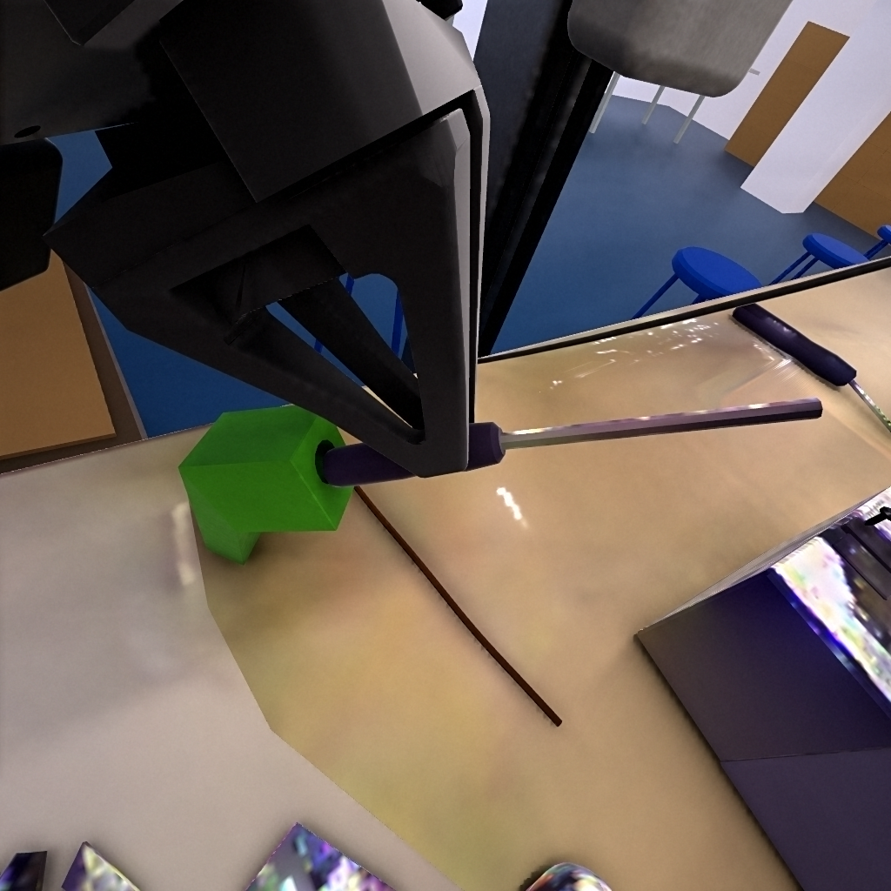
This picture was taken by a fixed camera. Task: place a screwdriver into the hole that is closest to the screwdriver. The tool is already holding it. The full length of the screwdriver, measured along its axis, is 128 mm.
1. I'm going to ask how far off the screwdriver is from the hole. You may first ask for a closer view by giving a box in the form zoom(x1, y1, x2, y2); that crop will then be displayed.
zoom(270, 410, 420, 560)
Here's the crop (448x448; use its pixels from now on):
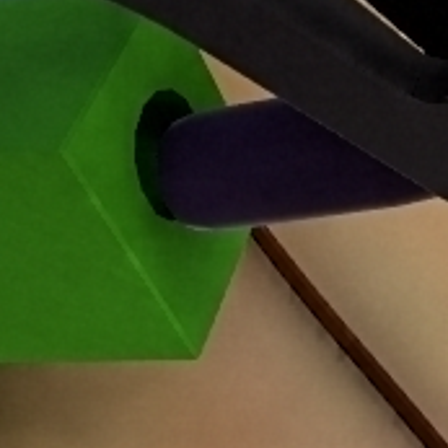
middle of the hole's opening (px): x=171, y=154
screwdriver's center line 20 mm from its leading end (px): x=347, y=151
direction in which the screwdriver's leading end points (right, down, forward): [-0.94, 0.14, 0.32]
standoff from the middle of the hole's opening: 2 mm
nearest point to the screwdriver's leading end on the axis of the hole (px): x=189, y=153
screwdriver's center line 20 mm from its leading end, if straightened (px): x=353, y=165

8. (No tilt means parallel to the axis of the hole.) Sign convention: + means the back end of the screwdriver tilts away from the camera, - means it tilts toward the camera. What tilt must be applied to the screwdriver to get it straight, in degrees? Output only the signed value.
+3

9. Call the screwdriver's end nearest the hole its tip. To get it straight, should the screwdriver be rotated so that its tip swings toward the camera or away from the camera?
Toward the camera

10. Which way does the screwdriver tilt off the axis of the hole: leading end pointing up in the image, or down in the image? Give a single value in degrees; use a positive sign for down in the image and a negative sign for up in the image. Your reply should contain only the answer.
4

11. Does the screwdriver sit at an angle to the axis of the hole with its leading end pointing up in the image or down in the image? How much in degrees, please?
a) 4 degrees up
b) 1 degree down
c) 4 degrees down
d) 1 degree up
c

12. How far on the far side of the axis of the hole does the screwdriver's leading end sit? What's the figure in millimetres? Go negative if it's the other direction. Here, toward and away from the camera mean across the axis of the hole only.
-2

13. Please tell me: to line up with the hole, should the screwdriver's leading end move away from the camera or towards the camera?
away
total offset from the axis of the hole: 3 mm
